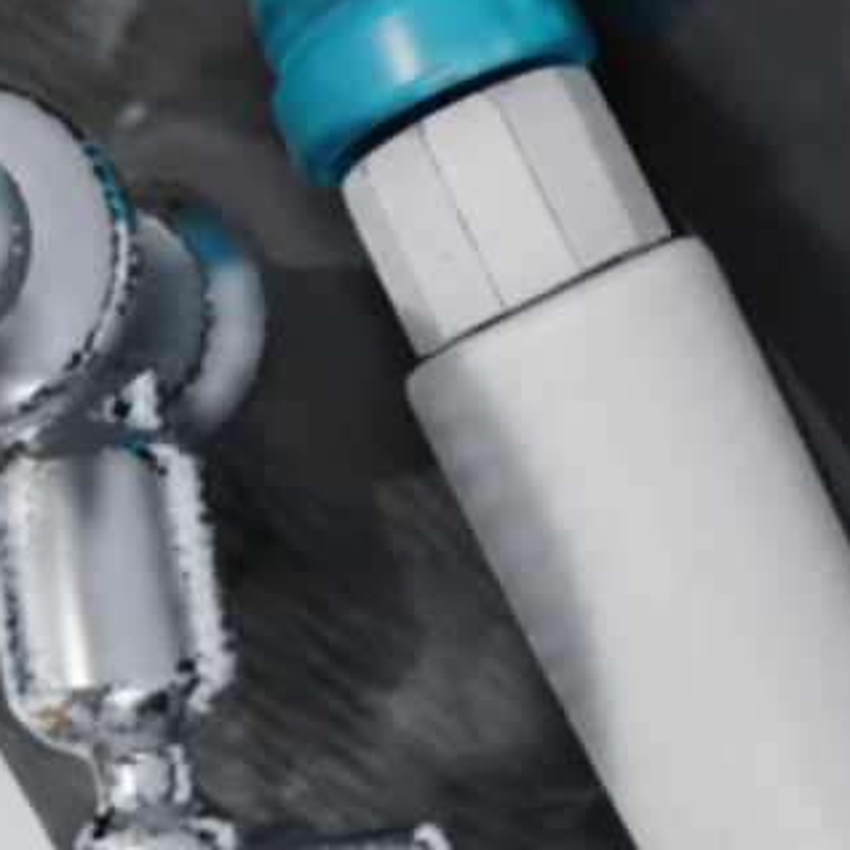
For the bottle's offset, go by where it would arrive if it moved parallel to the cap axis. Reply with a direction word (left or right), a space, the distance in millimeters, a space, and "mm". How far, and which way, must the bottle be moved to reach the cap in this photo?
left 0.7 mm
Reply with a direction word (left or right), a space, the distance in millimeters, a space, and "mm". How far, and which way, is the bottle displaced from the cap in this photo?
right 0.7 mm
